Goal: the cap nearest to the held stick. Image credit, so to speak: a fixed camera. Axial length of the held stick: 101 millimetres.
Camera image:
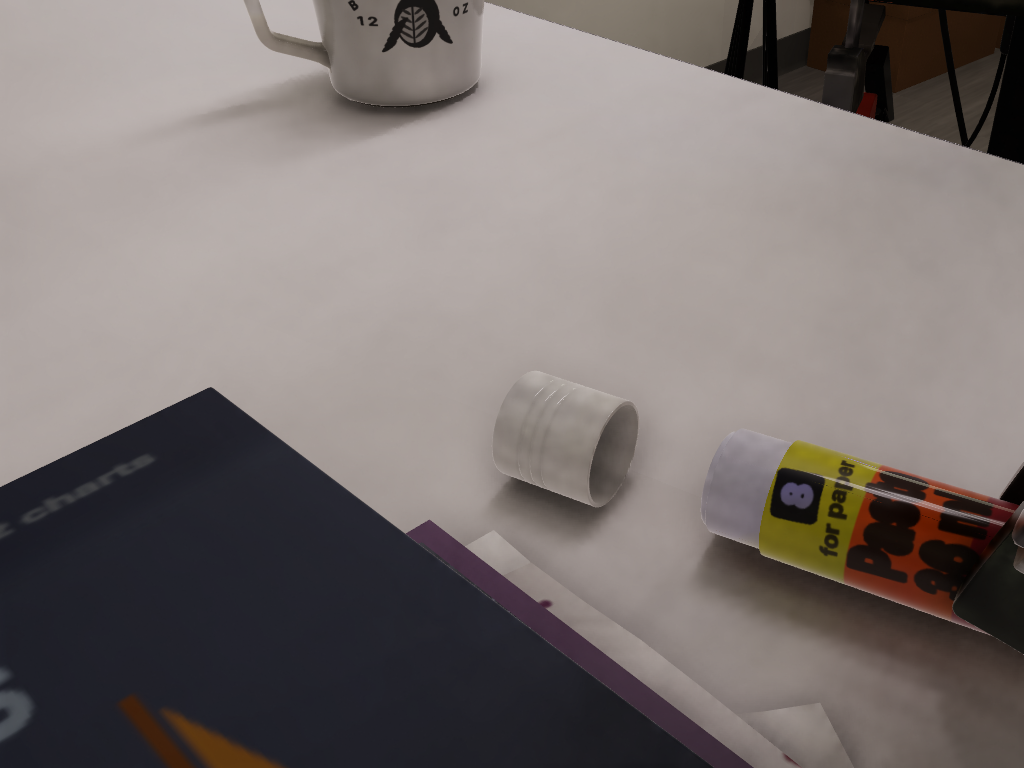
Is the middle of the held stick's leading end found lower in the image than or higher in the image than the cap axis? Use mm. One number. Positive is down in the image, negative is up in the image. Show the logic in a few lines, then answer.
Leading end at (719, 477), cap at (614, 454)
Gap along the axis ≈ 28.3 mm
Pushed straight in, it lands at (617, 443)
Its miss has a component of 11.8 px up in the image
Scale that way ≈ 3.86 px/mm
Offset = 11.8 / 3.86 = 3.1 mm
=> -3.1
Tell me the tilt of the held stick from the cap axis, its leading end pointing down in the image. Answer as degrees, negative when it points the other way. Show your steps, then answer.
Leading end at (719, 477)
50 mm back along its center line: (925, 544)
If it were straight, that would be at (924, 547)
The difference has a component of 3.2 px up in the image
At about 4.4 px/mm, that's 3.2 / 4.4 = 0.7 mm
Its tail end leans asin(0.7 / 50) = 1° that way, so its leading end points down in the image
=> 1
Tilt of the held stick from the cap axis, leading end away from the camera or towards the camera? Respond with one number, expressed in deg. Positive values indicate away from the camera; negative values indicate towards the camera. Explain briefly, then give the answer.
If it were straight, the held stick would be seen about 74° from end-on
It's seen about 74° from end-on
Its tail end leans 74 - 74 = 0°
=> 0
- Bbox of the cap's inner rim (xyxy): [589, 405, 638, 503]
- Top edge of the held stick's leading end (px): (734, 430)
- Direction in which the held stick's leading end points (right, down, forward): [-0.85, -0.26, 0.45]
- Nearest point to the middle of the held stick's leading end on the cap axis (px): (715, 489)
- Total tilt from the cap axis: 1°
